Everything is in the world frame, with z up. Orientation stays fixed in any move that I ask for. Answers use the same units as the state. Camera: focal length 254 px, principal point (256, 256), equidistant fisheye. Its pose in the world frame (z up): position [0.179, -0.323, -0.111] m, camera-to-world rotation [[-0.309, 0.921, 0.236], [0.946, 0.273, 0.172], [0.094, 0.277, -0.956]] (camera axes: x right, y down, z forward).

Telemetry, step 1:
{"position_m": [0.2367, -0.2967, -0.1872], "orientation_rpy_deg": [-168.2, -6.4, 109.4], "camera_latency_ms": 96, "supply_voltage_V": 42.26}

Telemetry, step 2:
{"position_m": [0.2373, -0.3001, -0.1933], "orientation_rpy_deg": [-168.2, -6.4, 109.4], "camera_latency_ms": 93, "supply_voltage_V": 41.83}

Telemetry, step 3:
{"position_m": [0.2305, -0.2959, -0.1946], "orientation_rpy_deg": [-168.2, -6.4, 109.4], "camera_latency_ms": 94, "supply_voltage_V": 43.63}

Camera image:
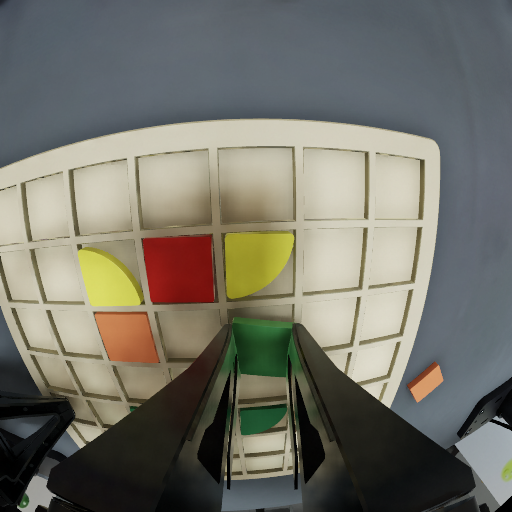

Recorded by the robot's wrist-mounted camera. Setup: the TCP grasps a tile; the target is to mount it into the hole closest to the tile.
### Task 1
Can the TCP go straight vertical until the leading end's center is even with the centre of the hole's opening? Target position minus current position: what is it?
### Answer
[0.0000, 0.0000, -0.0033]

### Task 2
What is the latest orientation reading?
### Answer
[-168.2, -6.4, 109.4]

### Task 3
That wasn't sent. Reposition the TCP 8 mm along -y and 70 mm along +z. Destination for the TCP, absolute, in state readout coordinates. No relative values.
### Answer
[0.2305, -0.3039, -0.1246]
